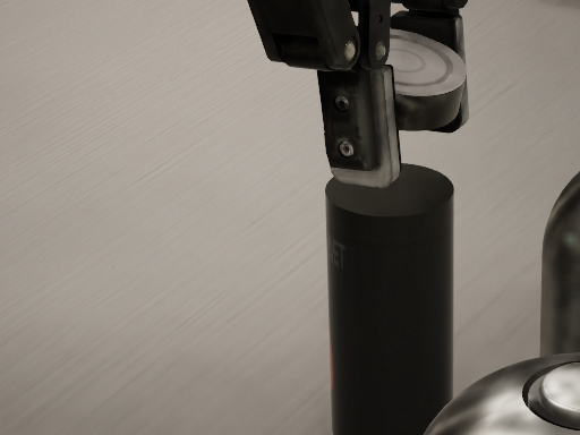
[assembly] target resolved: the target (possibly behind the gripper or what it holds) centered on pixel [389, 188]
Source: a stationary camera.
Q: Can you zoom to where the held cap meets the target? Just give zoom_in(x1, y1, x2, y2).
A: zoom_in(230, 0, 530, 300)
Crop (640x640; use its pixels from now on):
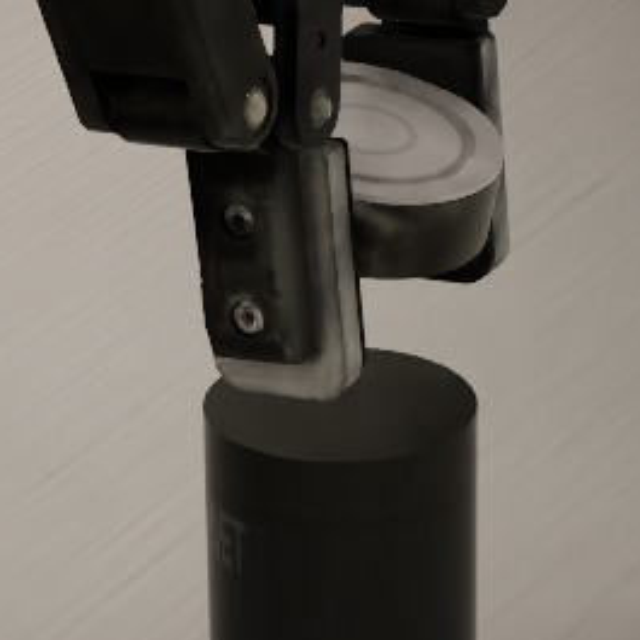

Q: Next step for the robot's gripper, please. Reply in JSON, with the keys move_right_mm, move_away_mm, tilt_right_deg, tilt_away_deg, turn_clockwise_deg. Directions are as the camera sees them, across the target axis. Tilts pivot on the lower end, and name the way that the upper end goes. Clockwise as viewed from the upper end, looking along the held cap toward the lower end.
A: {"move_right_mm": -1.6, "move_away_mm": 0.5, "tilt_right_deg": -11, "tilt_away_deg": 6, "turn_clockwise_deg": 0}

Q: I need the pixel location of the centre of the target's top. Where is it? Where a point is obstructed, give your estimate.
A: [340, 402]

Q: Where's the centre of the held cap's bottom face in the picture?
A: [349, 207]

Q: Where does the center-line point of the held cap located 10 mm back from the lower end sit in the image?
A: [361, 145]

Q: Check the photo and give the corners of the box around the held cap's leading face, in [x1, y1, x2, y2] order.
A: [210, 138, 487, 279]

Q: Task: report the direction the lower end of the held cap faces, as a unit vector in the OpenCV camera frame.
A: [-0.15, 0.84, 0.53]

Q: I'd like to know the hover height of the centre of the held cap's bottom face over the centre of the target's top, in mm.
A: 31.0

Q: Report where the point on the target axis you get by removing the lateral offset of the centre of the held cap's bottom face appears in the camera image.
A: [337, 205]

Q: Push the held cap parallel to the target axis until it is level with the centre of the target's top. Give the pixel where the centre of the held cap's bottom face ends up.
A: [351, 404]

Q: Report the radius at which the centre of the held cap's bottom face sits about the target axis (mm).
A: 1.7

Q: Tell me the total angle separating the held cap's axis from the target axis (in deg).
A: 12
